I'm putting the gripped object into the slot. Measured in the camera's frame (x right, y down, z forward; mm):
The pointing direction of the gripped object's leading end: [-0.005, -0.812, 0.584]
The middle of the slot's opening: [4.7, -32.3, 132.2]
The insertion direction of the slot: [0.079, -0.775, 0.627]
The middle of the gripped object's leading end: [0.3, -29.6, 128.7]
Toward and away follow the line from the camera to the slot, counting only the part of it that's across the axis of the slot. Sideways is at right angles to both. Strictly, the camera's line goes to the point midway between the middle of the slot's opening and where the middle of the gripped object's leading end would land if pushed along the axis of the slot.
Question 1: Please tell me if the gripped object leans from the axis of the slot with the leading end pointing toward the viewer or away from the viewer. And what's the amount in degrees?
toward, 2.9 deg
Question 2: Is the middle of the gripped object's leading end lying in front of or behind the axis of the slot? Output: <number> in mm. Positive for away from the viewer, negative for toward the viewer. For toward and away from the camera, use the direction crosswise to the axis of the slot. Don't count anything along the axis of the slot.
-0.7
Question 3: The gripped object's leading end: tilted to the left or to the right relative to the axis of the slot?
left
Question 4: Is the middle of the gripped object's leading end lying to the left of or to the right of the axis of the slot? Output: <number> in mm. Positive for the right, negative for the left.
-4.1
